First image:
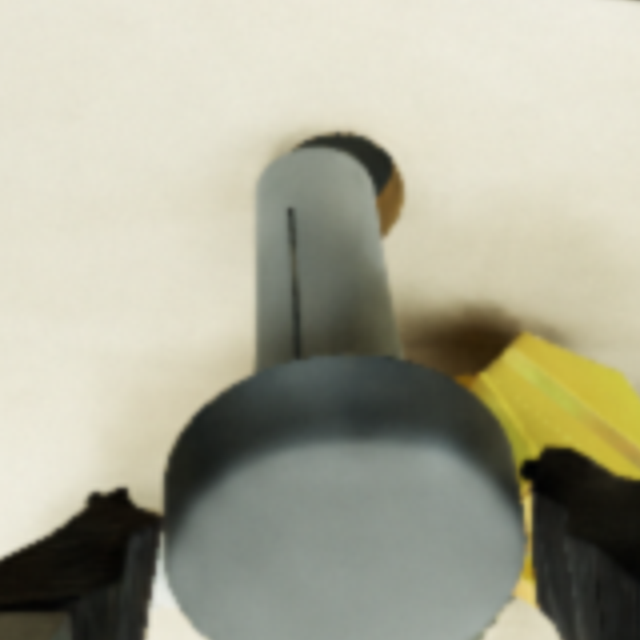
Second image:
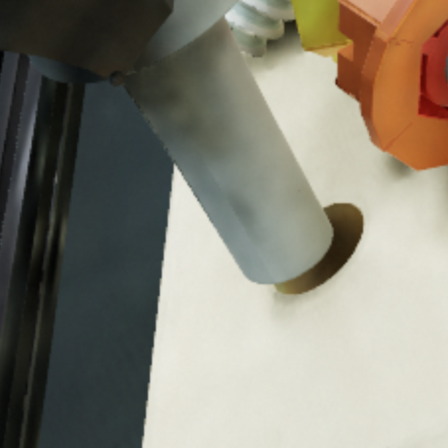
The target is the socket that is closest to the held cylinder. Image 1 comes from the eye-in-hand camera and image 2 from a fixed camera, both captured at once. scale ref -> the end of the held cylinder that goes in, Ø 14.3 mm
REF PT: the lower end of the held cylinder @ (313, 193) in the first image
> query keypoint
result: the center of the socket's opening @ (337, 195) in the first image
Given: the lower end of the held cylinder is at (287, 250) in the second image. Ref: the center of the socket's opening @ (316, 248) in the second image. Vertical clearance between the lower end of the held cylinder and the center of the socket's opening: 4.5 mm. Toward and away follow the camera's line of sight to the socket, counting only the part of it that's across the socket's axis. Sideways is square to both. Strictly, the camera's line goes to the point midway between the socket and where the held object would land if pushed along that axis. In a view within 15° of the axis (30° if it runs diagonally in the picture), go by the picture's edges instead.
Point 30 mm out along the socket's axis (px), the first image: (355, 312)
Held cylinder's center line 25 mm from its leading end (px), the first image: (326, 337)
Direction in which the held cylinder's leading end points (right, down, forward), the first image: [-0.04, -0.52, 0.86]
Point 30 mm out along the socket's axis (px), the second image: (183, 113)
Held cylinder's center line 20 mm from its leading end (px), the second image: (226, 144)
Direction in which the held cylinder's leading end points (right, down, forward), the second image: [0.45, 0.70, 0.56]
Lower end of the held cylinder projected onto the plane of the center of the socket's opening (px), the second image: (306, 269)
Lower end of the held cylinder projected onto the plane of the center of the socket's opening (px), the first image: (311, 179)
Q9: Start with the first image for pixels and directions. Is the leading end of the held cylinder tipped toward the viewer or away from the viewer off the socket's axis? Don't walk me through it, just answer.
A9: Toward
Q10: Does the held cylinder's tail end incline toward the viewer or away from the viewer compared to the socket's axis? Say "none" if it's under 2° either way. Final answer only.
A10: Away
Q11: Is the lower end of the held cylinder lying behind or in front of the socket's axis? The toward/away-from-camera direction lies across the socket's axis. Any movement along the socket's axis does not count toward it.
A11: In front
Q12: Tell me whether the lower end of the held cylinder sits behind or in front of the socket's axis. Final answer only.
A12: In front
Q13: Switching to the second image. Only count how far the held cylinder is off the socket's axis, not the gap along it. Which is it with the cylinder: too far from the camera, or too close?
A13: Too close to the camera, 2.1 mm.
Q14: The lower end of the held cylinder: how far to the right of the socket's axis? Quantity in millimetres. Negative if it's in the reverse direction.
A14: -3.1
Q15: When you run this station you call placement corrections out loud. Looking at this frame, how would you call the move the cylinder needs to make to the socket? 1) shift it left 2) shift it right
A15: 2
